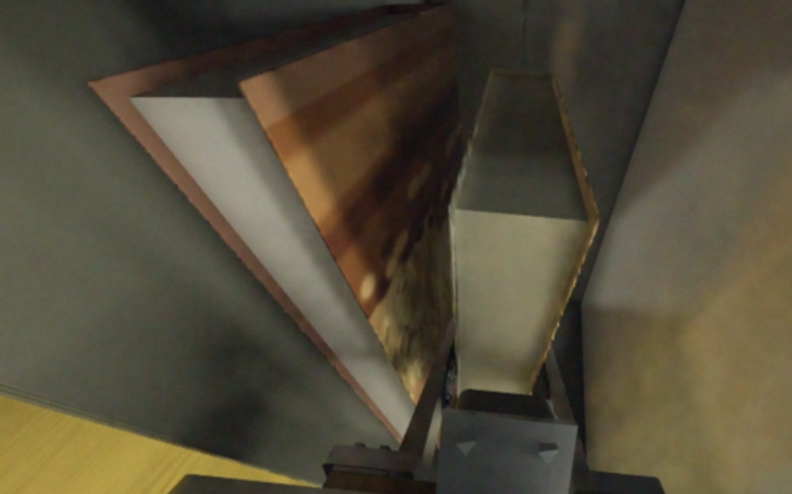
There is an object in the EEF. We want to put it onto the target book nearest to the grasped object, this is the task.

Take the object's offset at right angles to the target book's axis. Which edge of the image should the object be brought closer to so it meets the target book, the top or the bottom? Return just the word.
top
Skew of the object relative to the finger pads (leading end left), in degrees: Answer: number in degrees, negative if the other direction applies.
+90
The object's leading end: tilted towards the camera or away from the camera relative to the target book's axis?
towards
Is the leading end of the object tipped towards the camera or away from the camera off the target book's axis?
towards
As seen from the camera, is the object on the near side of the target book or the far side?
far
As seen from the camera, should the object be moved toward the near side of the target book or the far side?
near
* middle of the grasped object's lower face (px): (472, 292)
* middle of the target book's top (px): (445, 279)
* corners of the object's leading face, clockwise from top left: (491, 67), (478, 311), (459, 454), (447, 204)
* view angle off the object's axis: 87°
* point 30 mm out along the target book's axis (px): (485, 283)
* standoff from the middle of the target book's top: 19.1 mm
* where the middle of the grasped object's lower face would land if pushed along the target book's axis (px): (448, 290)
